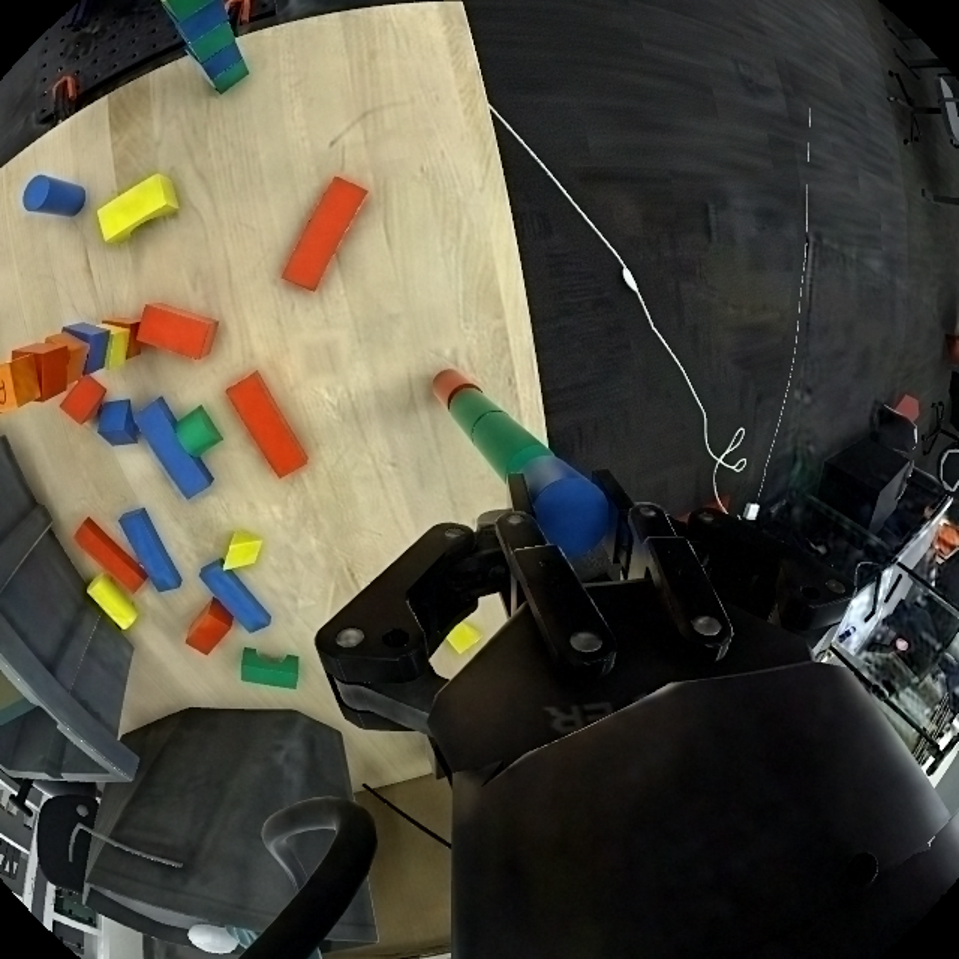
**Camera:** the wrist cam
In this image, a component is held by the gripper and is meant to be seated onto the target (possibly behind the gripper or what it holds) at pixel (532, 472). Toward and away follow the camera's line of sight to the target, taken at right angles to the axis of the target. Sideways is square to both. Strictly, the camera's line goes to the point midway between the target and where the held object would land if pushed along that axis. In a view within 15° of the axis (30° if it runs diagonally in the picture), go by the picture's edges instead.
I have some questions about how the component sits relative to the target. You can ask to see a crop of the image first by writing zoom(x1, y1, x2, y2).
zoom(450, 400, 650, 600)
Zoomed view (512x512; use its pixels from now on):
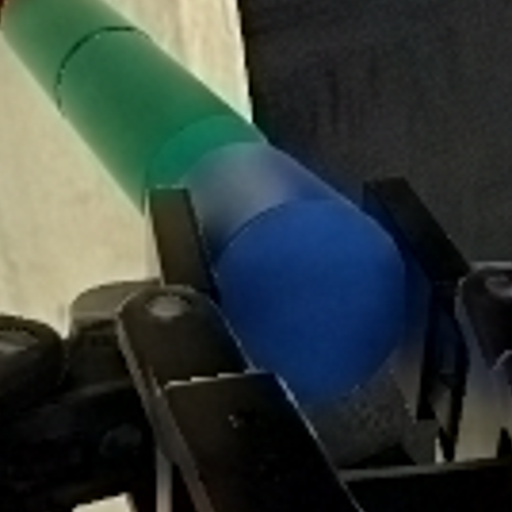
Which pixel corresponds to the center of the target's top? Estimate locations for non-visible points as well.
(210, 186)
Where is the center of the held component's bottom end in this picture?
(244, 219)
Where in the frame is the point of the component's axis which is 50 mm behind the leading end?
(295, 288)
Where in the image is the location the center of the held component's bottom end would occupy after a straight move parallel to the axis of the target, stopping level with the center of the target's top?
(212, 186)
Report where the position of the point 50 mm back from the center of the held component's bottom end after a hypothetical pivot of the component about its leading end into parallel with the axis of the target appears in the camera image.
(377, 360)
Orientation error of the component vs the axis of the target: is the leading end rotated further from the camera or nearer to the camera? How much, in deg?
Further, 23°
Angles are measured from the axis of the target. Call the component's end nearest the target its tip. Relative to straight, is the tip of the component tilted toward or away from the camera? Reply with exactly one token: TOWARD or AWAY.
AWAY
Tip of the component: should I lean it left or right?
Left.
